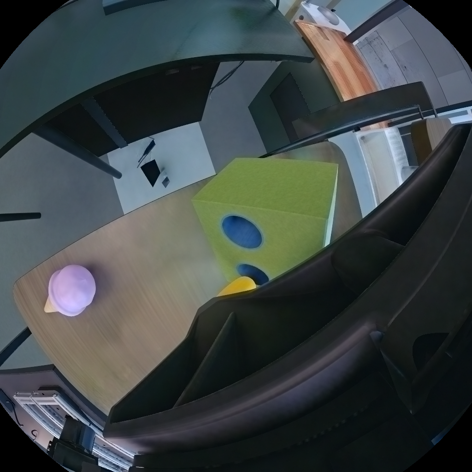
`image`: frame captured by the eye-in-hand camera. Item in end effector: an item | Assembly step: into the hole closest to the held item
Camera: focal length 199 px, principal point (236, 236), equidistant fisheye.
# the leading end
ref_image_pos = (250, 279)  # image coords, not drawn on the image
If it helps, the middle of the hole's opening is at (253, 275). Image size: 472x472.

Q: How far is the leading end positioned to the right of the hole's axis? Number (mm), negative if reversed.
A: -0.2

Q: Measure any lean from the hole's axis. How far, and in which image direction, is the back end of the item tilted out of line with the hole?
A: 7.0° to the left

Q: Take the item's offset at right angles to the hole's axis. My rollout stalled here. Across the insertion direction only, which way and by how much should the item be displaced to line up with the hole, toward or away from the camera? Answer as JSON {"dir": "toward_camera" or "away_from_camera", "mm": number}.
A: {"dir": "toward_camera", "mm": 3.5}

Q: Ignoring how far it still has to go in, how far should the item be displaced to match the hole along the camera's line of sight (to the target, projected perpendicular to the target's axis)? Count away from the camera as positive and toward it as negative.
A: -3.5 mm

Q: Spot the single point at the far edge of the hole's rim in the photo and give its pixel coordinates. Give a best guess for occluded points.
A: (249, 281)

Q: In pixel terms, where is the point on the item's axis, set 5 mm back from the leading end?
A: (245, 286)

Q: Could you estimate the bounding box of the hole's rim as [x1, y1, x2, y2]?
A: [237, 264, 269, 285]

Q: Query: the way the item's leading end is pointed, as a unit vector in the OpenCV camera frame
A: [0.56, -0.63, 0.54]

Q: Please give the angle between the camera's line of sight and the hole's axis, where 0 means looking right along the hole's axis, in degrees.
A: 62.7°

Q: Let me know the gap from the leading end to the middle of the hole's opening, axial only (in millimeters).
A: 1.5 mm

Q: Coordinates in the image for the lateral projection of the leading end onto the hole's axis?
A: (251, 277)

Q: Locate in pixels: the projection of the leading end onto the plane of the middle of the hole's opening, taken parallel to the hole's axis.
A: (251, 277)

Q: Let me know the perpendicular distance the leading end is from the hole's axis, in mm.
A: 3.5 mm
